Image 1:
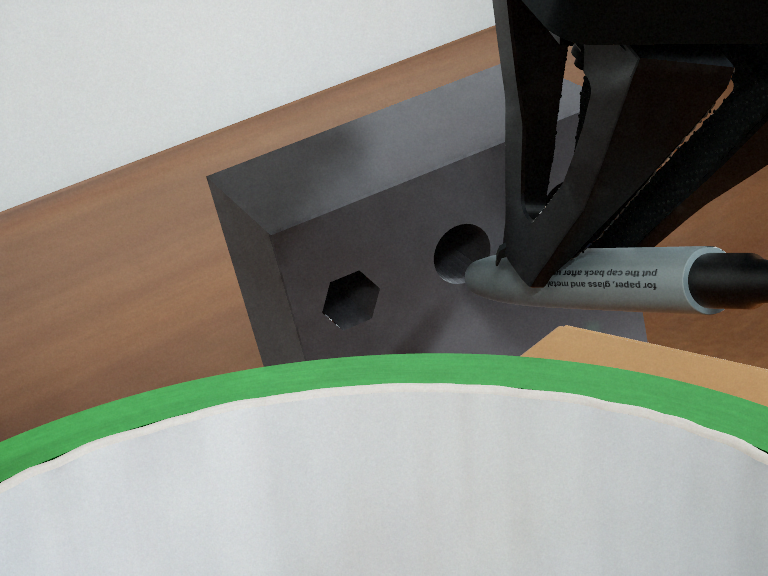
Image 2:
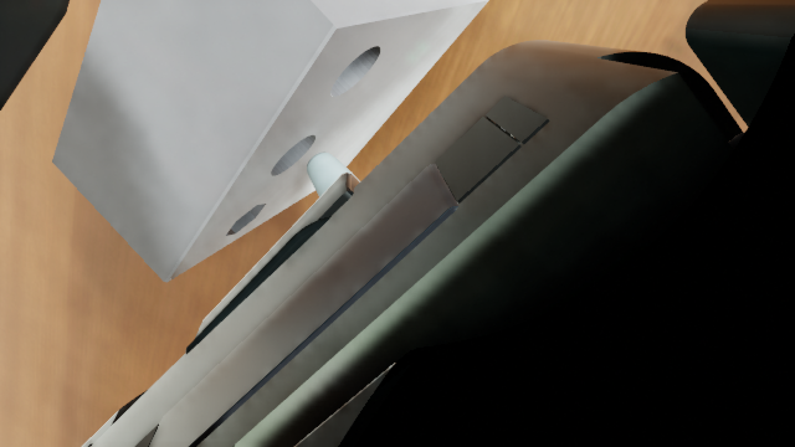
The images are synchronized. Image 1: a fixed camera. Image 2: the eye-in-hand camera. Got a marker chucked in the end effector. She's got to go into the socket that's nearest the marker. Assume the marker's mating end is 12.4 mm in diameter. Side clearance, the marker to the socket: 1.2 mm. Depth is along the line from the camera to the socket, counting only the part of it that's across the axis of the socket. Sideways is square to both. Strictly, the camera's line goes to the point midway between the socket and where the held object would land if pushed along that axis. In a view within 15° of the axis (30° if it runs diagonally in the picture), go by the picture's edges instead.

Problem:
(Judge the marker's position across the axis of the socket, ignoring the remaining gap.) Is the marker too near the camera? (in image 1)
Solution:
No

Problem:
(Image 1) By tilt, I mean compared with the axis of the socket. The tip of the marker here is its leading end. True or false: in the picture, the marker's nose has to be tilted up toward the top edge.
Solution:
True

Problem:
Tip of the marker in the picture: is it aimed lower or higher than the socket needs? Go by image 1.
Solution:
lower

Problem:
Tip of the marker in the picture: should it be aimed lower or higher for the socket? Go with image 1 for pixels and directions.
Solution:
higher

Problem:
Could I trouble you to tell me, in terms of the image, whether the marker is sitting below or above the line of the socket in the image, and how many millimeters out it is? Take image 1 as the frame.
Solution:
Below, 2.5 mm

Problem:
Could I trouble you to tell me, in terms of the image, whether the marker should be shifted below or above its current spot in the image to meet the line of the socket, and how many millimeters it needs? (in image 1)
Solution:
Above, 2.5 mm

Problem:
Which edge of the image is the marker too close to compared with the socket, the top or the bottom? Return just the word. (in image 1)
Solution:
bottom

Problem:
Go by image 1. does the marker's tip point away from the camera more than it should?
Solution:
yes

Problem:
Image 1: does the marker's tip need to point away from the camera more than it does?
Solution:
no
